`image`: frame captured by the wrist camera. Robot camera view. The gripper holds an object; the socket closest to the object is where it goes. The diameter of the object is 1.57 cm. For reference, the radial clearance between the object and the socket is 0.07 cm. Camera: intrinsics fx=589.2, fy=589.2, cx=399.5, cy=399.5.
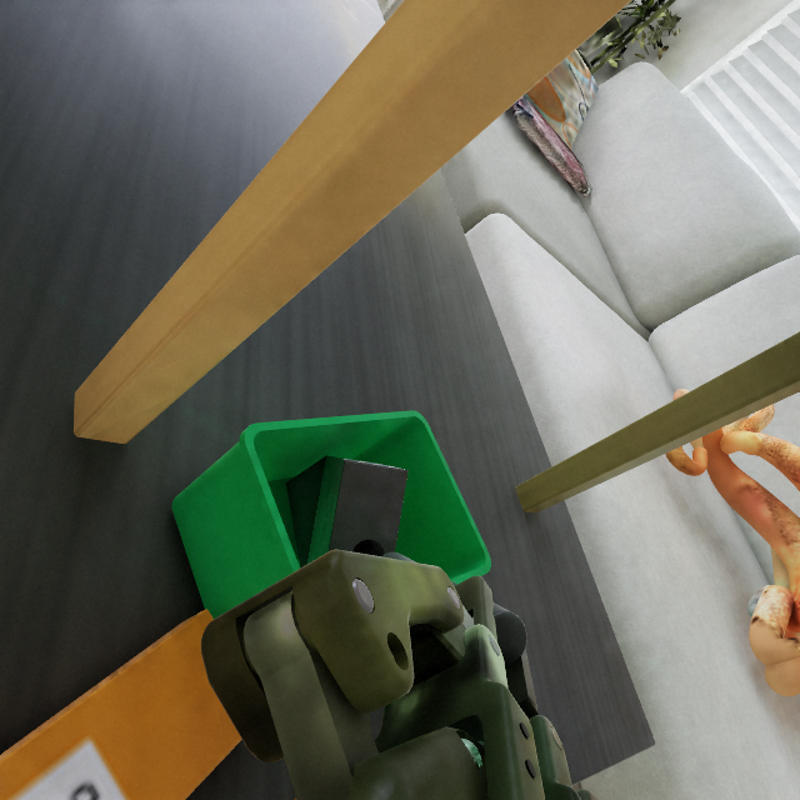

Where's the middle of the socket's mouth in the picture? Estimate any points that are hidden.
x=368, y=557
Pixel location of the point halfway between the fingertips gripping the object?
x=472, y=619
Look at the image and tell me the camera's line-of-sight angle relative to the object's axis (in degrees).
21
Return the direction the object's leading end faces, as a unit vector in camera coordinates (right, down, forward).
[-0.32, 0.08, 0.94]
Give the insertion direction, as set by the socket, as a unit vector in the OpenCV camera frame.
[-0.30, 0.05, 0.95]
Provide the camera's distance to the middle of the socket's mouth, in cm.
30.0 cm
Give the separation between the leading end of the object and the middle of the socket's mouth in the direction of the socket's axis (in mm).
26.5
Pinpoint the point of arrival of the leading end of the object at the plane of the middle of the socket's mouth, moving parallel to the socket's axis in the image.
x=375, y=557
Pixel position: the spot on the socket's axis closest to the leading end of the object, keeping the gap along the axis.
x=382, y=569
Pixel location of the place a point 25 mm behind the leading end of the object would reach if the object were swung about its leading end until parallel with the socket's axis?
x=408, y=583
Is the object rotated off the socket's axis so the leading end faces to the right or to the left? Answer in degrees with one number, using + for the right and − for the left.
-1
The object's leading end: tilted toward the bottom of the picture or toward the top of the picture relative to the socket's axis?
down
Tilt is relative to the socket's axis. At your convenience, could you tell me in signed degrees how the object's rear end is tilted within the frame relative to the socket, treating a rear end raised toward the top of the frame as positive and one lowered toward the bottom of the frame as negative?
+2°
